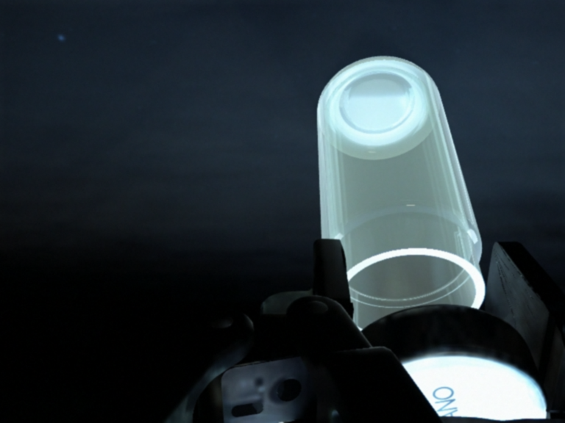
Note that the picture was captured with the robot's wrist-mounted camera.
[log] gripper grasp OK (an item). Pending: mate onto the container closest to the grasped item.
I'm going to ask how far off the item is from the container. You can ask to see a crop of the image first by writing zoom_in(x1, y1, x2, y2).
zoom_in(285, 143, 565, 423)
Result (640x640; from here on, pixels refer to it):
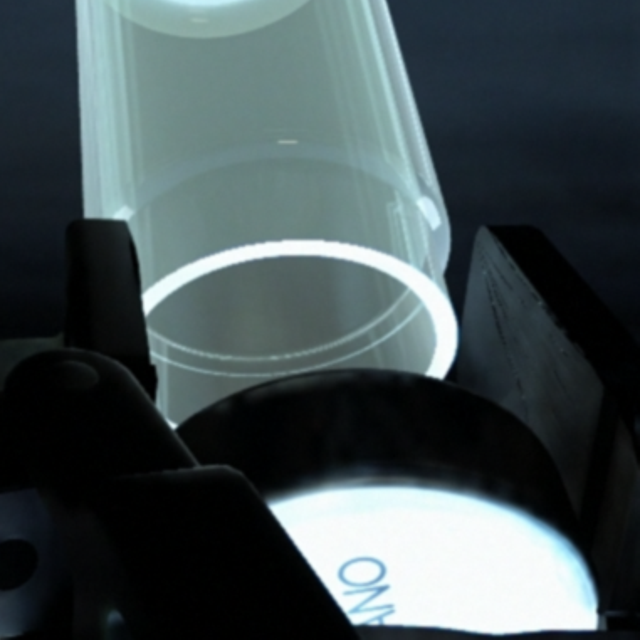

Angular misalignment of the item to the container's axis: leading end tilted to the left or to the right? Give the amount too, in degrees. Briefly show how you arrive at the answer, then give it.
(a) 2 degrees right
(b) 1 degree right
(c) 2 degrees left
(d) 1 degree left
Leading end at [335, 527]
10 mm back along its center line: [352, 609]
If it were straight, that would be at [351, 619]
The difference has a component of 3.0 px to the right
At about 10.76 px/mm, that's 3.0 / 10.76 = 0.3 mm
Its back end leans asin(0.3 / 10) = 2° that way, so its leading end points to the left
Answer: c

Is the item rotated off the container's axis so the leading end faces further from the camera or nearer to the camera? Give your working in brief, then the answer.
If it were straight, the item would be seen about 59° from end-on
It's seen about 50° from end-on
Its back end leans 59 - 50 = 9° nearer to the camera, so its leading end points further from the camera
Answer: Further

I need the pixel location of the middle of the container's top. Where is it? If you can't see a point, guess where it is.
[281, 357]

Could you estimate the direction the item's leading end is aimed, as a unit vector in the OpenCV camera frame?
[0.03, -0.57, 0.82]

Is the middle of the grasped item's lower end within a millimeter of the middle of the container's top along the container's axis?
No

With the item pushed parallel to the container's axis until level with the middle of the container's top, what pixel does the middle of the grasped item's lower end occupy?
[306, 354]

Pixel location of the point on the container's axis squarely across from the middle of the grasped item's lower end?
[306, 530]

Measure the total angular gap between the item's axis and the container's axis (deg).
9
